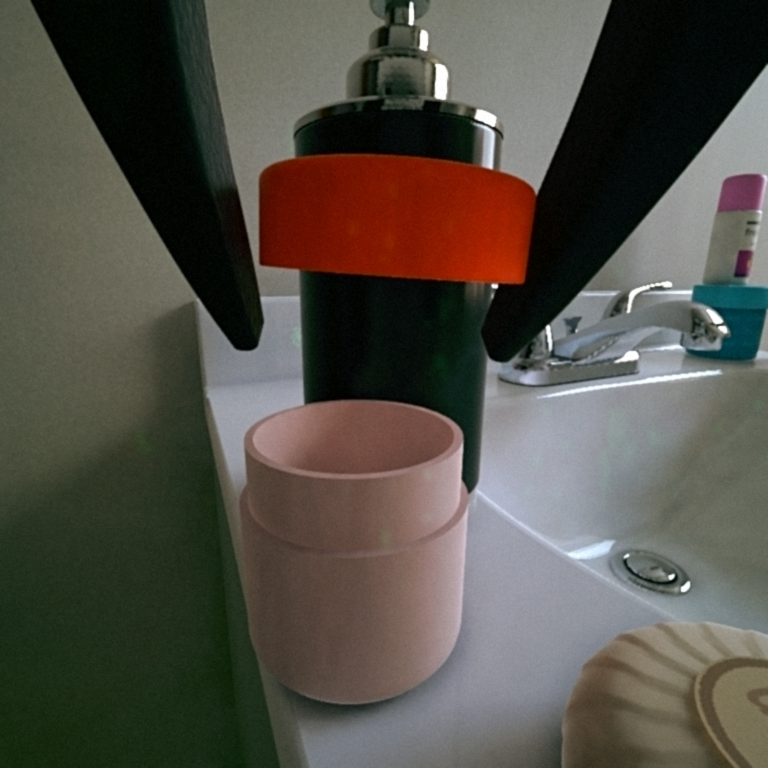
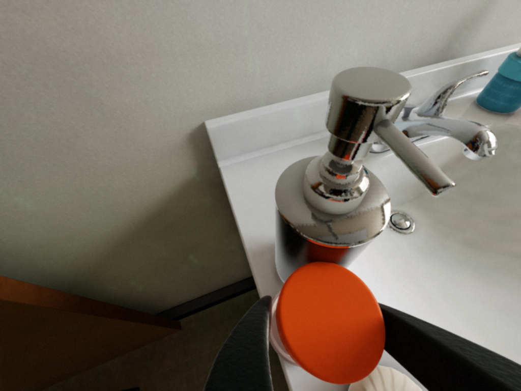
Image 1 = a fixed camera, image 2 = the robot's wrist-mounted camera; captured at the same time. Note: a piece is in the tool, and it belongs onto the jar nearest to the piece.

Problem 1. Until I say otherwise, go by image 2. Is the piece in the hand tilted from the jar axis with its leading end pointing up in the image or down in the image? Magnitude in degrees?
0°
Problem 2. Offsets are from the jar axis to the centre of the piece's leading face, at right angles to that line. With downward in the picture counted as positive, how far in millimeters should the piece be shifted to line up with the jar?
-1 mm
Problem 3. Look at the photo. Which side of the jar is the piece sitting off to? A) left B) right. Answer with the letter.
B
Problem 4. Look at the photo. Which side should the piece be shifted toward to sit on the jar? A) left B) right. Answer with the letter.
A
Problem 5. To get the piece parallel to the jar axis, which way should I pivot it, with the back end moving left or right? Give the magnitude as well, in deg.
3° left
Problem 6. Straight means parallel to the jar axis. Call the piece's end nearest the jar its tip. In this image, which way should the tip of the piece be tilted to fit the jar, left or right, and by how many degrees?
Right, 3 degrees
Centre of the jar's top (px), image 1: (355, 430)
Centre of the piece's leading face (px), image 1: (391, 274)
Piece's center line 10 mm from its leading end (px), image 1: (395, 225)
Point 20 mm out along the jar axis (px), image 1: (354, 346)
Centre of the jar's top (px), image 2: (301, 320)
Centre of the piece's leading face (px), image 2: (322, 317)
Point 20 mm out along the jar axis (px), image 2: (305, 317)
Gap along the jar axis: 36 mm
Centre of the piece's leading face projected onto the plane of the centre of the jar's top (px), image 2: (313, 322)
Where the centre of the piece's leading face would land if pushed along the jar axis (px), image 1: (389, 431)
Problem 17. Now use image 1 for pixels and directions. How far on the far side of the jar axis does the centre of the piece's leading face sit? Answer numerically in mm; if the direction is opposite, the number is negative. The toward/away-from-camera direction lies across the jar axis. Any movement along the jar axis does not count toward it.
-1
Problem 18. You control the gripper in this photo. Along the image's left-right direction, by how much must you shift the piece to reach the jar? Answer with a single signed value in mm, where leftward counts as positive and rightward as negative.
+8 mm
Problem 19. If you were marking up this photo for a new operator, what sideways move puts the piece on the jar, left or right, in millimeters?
Left, 8 mm
